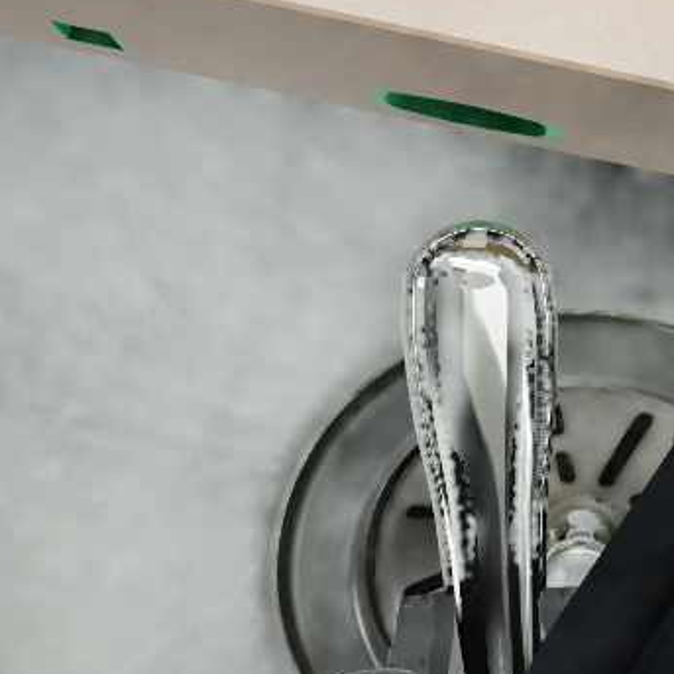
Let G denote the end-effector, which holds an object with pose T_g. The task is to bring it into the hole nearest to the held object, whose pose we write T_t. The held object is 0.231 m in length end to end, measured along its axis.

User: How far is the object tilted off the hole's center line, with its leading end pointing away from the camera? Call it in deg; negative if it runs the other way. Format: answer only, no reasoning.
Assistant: -9
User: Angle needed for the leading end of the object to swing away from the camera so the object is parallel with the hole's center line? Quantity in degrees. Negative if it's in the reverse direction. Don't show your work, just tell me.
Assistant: 9
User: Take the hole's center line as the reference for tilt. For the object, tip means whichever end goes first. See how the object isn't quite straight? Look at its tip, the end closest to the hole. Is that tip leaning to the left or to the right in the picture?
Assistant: Left
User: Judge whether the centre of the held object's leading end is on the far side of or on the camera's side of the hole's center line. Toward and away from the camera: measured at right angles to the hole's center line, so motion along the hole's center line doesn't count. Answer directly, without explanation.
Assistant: Far side
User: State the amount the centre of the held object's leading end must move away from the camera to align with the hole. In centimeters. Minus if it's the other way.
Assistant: -0.2
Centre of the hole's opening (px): [465, 115]
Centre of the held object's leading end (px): [473, 219]
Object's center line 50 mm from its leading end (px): [494, 587]
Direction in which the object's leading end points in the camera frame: [-0.05, -1.00, -0.08]
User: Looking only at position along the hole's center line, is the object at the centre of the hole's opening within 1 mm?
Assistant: No
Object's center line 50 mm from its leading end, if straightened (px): [397, 594]
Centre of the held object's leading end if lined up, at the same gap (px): [445, 210]
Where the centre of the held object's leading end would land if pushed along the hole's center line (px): [493, 125]
